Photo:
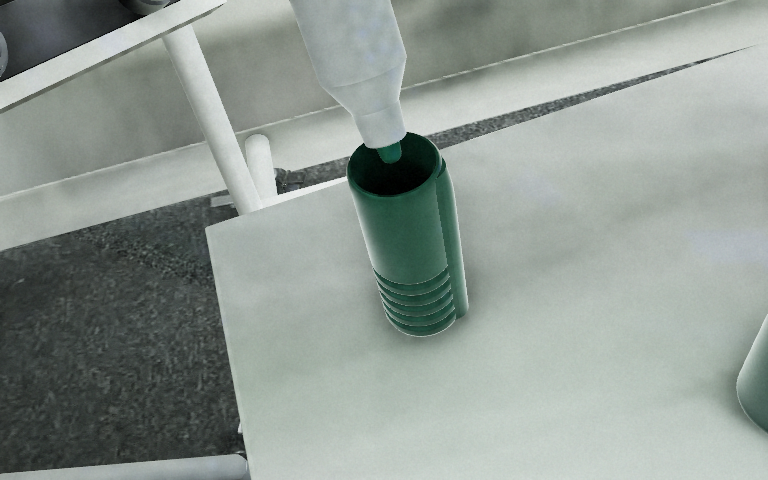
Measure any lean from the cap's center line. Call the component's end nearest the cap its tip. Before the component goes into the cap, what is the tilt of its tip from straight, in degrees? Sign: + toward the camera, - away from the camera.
+23.3°
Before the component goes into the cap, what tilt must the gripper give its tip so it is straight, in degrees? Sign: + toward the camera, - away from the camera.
-23.3°
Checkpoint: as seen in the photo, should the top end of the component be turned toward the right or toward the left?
right
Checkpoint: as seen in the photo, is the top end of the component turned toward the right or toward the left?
left
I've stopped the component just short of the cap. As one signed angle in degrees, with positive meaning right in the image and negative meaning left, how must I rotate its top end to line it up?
7.3°
